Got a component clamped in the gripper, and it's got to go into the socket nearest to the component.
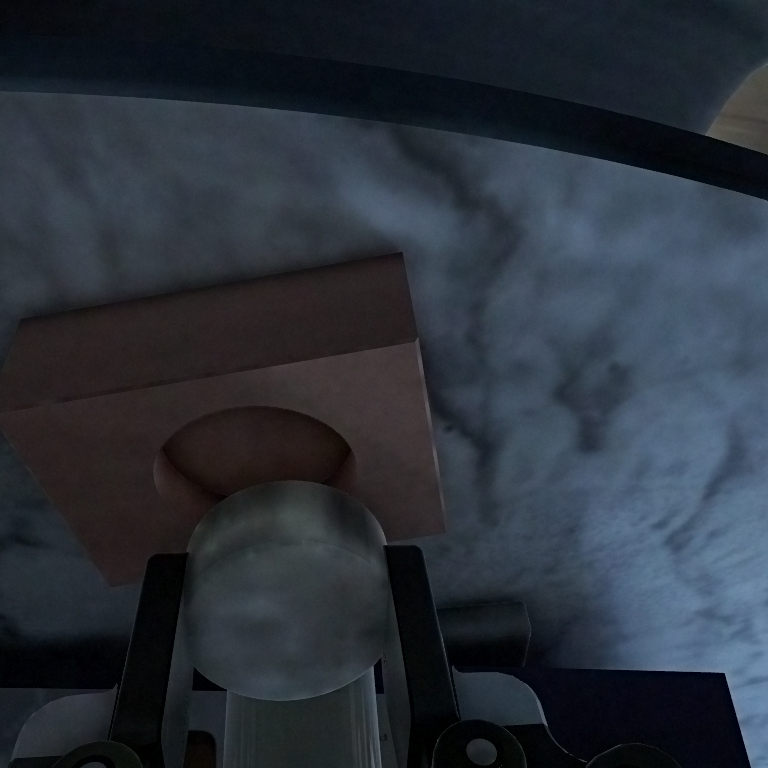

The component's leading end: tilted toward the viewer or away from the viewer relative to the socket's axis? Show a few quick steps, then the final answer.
Leading end at [288, 561]
10 mm back along its center line: [289, 600]
If it were straight, that would be at [288, 609]
The difference has a component of 7.6 px toward the viewer
At about 3.17 px/mm, that's 7.6 / 3.17 = 2.4 mm
Its rear end leans asin(2.4 / 10) = 14° that way, so its leading end points away from the viewer
So: Away
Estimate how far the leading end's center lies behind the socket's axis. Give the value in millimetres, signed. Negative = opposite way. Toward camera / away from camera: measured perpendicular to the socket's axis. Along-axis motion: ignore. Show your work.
Leading end at [288, 561], socket at [257, 477]
Gap along the axis ≈ 12.3 mm
Pushed straight in, it lands at [287, 508]
Its miss has a component of 30.8 px away from the viewer
Scale that way ≈ 3.38 px/mm
Offset = 30.8 / 3.38 = 9.1 mm
So: +9.1
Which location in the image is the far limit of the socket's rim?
[257, 538]
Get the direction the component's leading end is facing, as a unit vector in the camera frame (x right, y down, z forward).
[-0.12, -0.49, 0.87]
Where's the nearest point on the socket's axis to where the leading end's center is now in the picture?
[255, 531]
